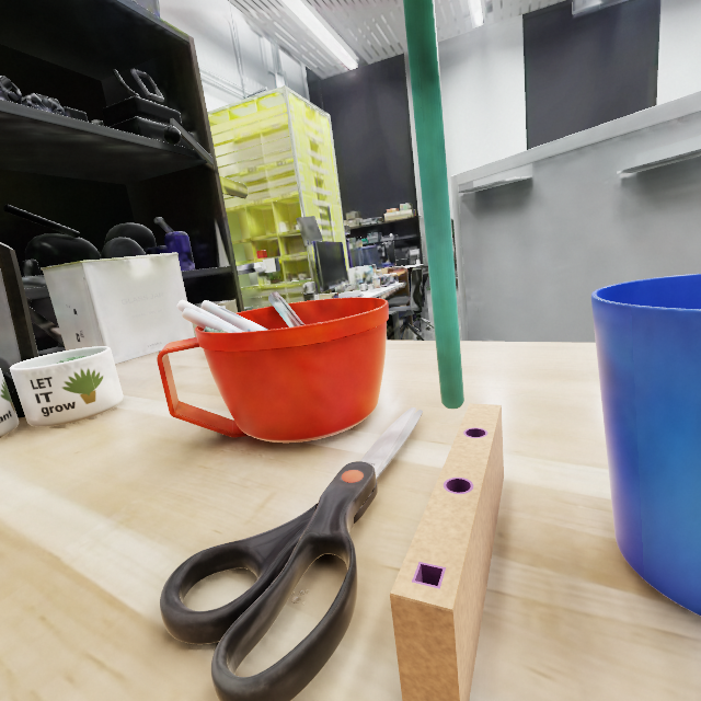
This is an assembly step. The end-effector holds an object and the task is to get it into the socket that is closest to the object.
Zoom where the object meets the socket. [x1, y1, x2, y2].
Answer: [350, 290, 600, 540]
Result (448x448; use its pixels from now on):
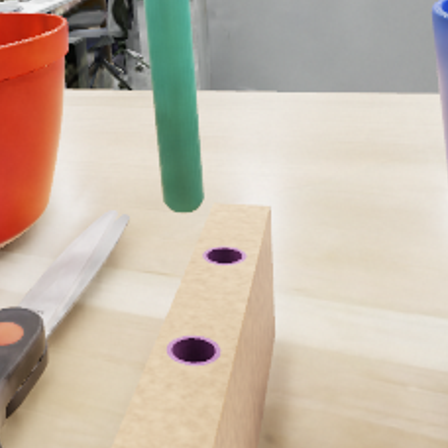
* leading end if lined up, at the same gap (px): (184, 212)
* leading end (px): (184, 206)
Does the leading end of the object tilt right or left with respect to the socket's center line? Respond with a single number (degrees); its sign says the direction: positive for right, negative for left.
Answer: 1
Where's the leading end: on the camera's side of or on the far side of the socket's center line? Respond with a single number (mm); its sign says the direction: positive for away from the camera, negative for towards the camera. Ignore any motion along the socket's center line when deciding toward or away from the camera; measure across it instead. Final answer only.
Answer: 2.8
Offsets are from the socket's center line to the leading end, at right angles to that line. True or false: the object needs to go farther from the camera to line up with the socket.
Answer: False
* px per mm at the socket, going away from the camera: 3.1
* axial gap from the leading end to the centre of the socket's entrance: 27.6 mm
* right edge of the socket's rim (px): (216, 350)
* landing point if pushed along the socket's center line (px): (193, 341)
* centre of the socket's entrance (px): (193, 350)
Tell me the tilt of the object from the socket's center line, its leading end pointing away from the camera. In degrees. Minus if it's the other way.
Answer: 4
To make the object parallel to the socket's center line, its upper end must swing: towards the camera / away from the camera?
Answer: away
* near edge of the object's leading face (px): (184, 215)
